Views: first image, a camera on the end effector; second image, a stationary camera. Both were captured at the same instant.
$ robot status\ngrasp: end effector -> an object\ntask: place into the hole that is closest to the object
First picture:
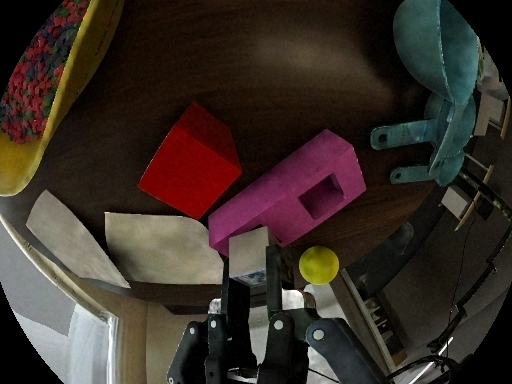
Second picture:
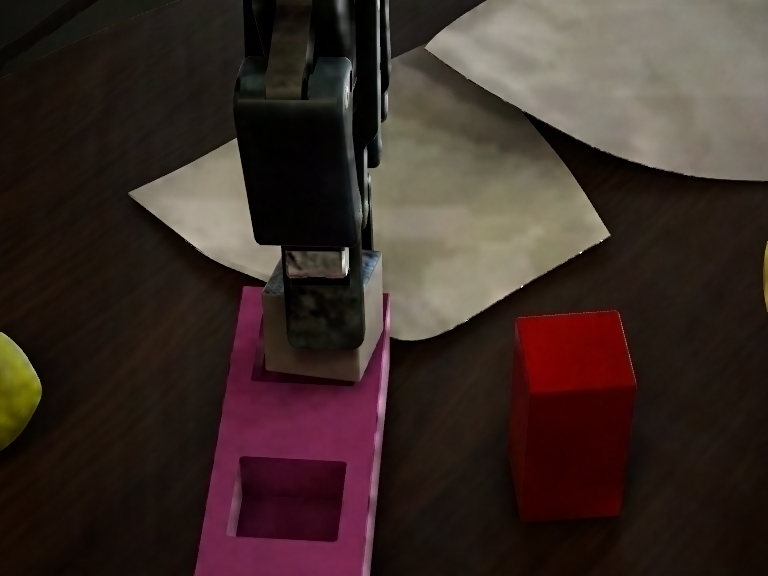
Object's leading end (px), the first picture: (256, 241)
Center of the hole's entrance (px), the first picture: (256, 243)
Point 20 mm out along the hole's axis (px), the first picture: (262, 266)
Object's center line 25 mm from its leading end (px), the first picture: (260, 274)
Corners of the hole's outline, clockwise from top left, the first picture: (227, 244), (260, 223), (282, 242), (253, 259)
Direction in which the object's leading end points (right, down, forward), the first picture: [-0.09, -0.69, 0.72]
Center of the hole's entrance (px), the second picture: (307, 348)
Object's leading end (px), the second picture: (325, 350)
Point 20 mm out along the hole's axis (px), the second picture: (305, 300)
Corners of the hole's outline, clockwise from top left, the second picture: (261, 311), (362, 316), (355, 386), (250, 381)
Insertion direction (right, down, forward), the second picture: [0.00, 0.71, 0.70]
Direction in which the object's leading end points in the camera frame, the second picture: [0.03, 0.82, 0.57]
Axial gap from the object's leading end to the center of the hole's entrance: 3.1 mm
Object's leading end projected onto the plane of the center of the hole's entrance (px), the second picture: (325, 357)
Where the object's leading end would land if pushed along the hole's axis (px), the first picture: (255, 237)
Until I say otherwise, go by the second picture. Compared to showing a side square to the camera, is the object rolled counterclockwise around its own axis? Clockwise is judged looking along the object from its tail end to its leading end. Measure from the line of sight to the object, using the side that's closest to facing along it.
No
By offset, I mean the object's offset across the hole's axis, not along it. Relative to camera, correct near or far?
Far
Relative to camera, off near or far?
Near
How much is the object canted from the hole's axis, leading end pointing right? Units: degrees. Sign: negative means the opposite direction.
1
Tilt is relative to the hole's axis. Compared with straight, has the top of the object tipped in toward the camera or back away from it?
It has tipped 10 degrees back away from the camera.
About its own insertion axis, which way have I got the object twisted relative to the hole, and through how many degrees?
Clockwise, through 10 degrees.
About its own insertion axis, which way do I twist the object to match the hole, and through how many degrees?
Counterclockwise, through 10 degrees.
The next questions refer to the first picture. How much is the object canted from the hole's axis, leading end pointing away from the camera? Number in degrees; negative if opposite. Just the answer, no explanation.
-7
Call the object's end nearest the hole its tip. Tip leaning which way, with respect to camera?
Toward the camera.
